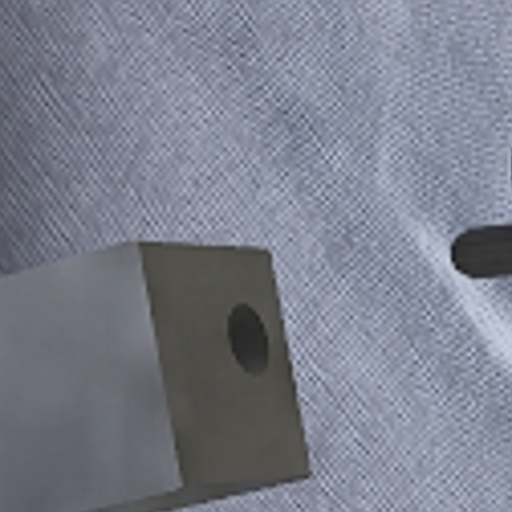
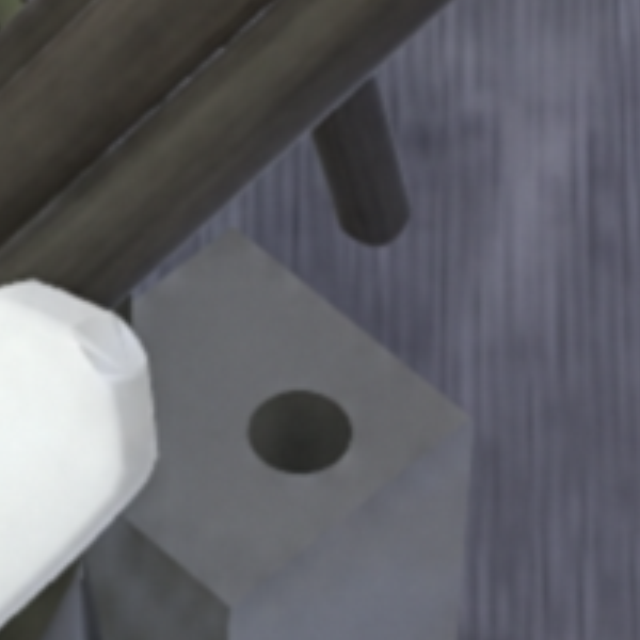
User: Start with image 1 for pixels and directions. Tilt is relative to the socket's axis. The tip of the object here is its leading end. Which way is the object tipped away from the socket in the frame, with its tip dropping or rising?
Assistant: rising
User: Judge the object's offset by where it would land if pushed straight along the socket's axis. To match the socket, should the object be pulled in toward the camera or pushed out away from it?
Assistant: Pulled in
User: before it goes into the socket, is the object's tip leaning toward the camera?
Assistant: no
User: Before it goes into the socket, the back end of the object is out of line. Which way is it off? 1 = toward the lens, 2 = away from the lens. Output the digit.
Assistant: 1
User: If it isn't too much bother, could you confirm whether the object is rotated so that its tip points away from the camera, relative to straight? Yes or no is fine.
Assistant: Yes
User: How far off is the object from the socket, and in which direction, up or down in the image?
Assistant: 2.4 mm up
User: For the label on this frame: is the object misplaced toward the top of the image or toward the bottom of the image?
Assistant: Top
